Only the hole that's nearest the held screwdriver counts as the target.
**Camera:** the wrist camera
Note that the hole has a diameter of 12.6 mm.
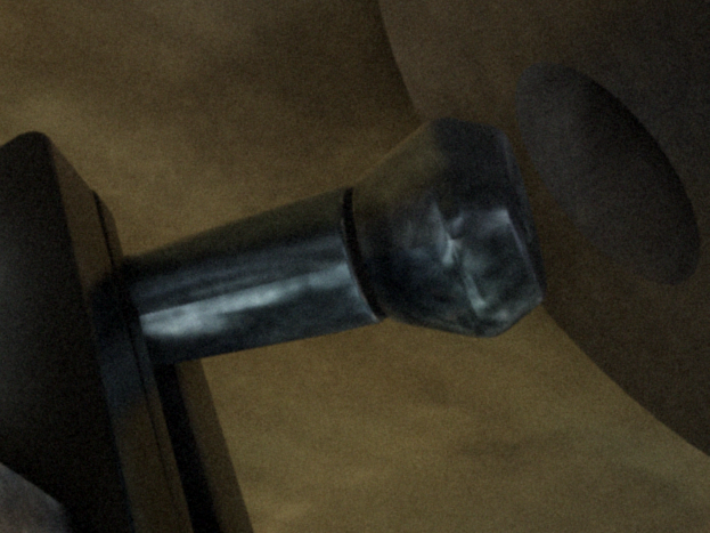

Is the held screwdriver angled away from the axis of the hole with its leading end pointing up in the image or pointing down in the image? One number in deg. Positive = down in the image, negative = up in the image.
19
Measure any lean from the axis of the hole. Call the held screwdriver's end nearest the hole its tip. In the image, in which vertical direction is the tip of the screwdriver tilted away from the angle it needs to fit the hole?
Down
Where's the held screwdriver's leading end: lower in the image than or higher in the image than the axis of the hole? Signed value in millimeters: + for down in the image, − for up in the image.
-0.4
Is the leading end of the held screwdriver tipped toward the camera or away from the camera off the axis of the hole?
Toward
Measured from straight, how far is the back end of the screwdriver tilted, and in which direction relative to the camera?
25°, away from the camera
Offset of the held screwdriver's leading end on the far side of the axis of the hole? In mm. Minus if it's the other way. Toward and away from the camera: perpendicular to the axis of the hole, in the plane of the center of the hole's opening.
-0.6
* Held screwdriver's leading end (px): (528, 211)
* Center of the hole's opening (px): (600, 175)
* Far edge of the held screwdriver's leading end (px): (539, 221)
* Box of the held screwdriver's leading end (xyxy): [499, 111, 555, 311]
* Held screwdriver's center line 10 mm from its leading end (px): (330, 262)
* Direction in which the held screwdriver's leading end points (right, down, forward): [0.87, -0.24, -0.43]
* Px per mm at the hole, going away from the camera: 9.1
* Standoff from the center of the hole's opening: 4.1 mm
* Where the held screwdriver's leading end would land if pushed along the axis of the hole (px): (599, 165)
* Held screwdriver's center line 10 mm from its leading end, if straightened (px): (353, 323)
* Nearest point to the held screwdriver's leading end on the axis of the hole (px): (529, 220)
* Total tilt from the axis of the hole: 31°
